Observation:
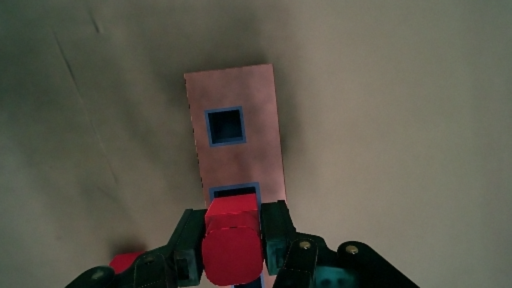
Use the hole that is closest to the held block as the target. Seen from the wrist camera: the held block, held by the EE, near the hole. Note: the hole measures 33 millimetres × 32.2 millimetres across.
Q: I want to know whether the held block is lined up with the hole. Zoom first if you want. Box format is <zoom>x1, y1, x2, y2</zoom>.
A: <zoom>160, 148, 300, 288</zoom>
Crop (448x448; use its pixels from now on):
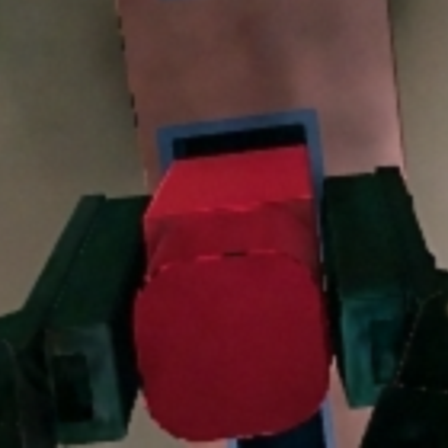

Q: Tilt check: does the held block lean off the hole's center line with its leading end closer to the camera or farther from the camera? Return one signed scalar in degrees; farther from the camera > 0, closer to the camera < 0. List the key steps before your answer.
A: If it were straight, the held block would be seen about 27° from end-on
It's seen about 19° from end-on
Its tail end leans 27 - 19 = 8° closer to the camera, so its leading end points farther from the camera
So: 8

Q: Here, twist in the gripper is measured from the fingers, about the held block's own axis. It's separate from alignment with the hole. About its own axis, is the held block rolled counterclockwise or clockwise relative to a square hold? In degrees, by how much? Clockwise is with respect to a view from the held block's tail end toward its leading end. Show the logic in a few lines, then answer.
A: Across its leading end, its midline runs from x=179, y=229 to x=315, y=213
Square in the fingers, that would run from x=179, y=228 to x=316, y=214
So it's rolled about 1° counterclockwise
So: counterclockwise, 1°

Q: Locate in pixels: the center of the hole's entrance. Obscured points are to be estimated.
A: x=246, y=194

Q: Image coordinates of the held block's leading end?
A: x=248, y=221

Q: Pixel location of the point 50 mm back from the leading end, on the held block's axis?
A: x=234, y=322

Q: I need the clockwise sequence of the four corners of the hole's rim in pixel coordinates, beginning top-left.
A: x=170, y=139, x=304, y=122, x=319, y=248, x=190, y=264

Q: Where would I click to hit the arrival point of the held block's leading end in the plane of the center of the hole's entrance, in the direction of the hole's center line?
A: x=249, y=196

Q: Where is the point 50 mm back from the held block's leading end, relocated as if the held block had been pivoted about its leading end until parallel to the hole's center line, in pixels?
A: x=238, y=361
